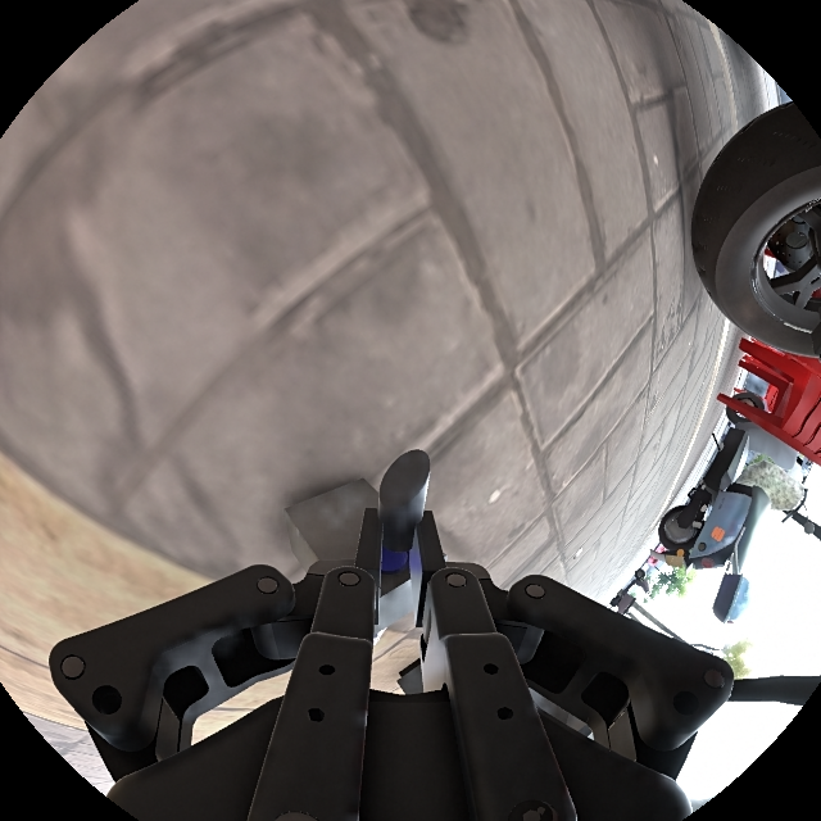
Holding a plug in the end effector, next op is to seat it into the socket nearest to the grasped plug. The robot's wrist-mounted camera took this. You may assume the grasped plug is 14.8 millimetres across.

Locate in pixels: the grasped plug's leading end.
(397, 539)

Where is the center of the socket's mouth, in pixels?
(387, 554)

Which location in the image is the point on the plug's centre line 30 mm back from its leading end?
(404, 476)

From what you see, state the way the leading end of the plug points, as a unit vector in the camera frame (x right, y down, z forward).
[-0.09, 0.88, 0.47]

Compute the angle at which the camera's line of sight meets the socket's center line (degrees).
37 degrees

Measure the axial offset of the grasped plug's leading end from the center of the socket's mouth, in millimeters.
12.1 mm

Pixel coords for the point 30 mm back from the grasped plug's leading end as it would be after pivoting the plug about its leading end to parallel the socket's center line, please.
(404, 476)

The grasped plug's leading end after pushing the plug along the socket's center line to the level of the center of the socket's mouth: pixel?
(395, 559)

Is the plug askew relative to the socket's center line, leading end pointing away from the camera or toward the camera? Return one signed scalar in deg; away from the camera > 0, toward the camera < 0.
0

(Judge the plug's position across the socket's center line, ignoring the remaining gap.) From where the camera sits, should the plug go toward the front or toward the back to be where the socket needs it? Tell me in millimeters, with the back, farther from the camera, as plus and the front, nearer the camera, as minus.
+1.8 mm

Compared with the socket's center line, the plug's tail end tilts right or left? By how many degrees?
0 degrees

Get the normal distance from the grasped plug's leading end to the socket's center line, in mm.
3.6 mm
